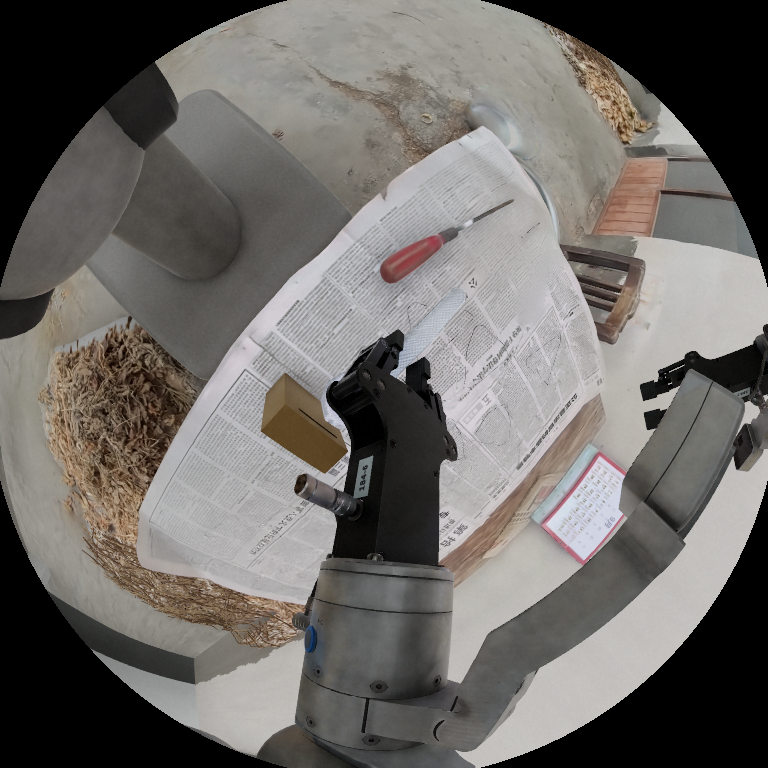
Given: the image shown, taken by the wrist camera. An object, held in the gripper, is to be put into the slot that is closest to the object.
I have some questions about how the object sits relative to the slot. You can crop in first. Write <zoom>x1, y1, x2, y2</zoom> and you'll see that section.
<zoom>260, 240, 500, 480</zoom>
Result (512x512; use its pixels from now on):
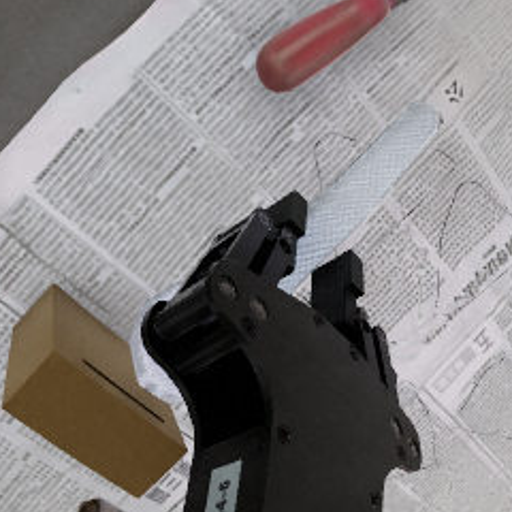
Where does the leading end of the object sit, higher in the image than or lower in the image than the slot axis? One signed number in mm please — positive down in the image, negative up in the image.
7.3
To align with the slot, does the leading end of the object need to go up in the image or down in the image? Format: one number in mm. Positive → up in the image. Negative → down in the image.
7.3
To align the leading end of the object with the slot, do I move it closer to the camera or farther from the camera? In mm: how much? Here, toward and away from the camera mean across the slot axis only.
Unclear from this view: probably between 1.0 mm farther and 14.0 mm farther. I'd look again from closer, or from another side.
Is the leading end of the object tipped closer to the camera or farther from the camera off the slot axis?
farther
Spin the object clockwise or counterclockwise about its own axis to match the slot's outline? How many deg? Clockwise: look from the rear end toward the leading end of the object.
1° counterclockwise
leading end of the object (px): (151, 393)
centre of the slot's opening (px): (124, 392)
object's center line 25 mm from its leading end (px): (197, 347)
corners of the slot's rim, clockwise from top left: (82, 357), (163, 419), (165, 424), (82, 361)
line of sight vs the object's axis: 69°
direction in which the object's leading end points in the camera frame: [-0.71, 0.70, 0.12]
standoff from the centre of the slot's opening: 9.3 mm
